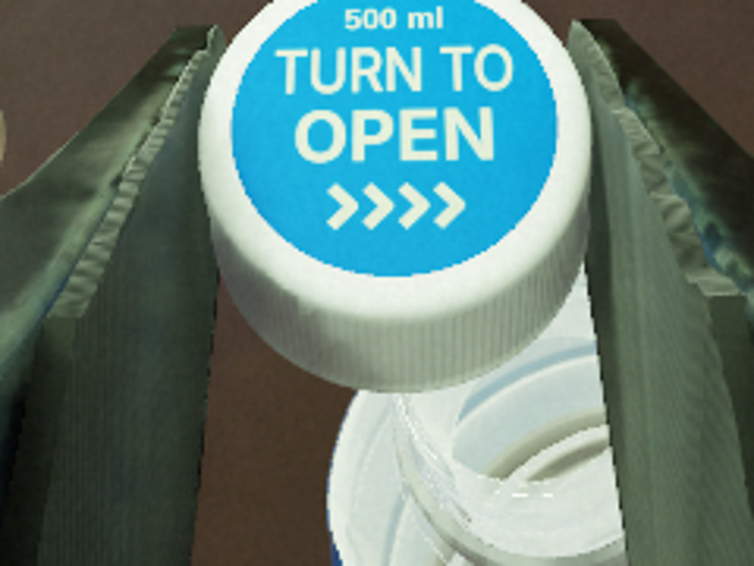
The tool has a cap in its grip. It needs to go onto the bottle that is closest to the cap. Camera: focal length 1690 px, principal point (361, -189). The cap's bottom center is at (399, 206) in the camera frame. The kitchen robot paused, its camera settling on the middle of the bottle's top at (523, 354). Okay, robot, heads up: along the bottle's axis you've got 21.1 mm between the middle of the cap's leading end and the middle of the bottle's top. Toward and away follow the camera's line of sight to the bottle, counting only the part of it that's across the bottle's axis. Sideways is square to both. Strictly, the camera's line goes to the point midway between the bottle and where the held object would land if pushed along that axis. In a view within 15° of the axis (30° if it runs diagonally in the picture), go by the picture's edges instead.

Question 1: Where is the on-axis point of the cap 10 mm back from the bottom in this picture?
(395, 150)
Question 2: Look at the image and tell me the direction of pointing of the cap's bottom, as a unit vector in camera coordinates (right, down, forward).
[0.05, 0.62, 0.78]
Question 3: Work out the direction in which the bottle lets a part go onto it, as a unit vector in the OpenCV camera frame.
[0.23, 0.60, 0.76]
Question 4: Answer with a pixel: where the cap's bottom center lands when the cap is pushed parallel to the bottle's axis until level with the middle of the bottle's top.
(448, 303)
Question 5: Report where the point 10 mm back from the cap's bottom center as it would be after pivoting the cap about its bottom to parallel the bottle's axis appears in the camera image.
(372, 152)
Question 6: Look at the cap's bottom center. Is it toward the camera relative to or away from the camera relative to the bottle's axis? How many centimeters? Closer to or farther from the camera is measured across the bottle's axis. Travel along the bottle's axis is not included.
away, 0.75 cm
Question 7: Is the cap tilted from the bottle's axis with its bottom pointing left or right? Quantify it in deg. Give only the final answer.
left, 10°
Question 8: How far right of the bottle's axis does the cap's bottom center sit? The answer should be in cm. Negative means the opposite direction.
-0.42
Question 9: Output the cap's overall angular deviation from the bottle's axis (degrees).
11°
